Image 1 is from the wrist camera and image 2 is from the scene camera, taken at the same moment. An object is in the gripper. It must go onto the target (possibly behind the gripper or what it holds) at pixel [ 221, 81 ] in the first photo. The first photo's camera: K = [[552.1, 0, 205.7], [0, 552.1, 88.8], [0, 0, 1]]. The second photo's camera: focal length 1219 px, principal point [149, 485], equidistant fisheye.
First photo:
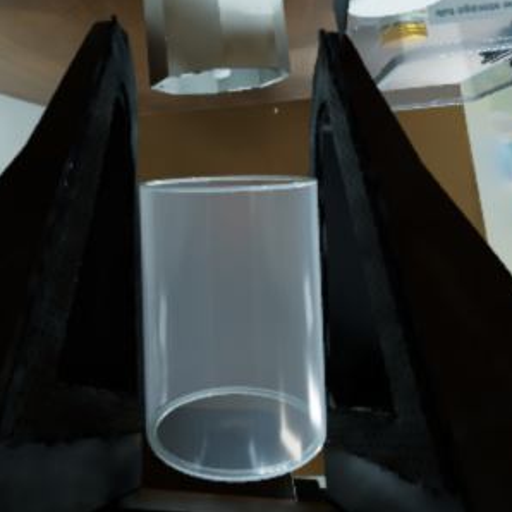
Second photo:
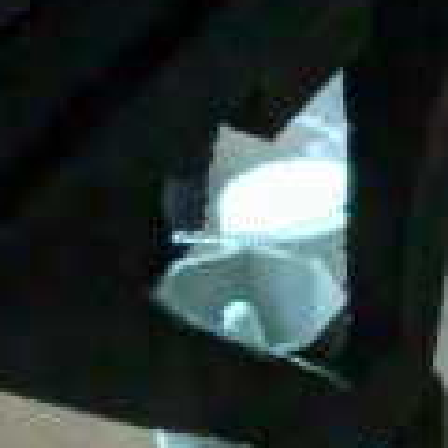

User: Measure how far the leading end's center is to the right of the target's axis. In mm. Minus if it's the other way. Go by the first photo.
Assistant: -0.6
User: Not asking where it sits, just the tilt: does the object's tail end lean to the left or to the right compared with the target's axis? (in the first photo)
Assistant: left
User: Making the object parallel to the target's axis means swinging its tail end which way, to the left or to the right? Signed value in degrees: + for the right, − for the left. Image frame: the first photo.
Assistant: 4
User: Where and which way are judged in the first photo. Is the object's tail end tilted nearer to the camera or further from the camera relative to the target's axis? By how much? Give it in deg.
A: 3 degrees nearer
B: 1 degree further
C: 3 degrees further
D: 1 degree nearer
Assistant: C
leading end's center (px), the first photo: [227, 180]
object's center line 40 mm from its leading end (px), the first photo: [235, 420]
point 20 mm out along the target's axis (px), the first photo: [232, 193]
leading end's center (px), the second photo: [223, 170]
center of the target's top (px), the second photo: [237, 301]
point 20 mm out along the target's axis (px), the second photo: [218, 150]
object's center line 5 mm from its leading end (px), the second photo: [221, 130]
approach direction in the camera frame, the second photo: [0.15, 0.74, 0.66]
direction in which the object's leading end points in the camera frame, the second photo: [0.07, 0.73, 0.68]
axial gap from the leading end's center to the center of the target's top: 17.7 mm
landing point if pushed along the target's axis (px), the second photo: [240, 303]
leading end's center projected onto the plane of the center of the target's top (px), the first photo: [218, 82]
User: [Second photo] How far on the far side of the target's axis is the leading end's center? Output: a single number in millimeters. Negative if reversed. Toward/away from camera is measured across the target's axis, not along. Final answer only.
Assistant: -0.5
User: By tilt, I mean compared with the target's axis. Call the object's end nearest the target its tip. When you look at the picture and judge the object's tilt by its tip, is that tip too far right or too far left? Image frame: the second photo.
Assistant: The tip is too far left.
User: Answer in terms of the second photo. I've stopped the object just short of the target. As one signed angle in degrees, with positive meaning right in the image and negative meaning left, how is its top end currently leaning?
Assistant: 5°
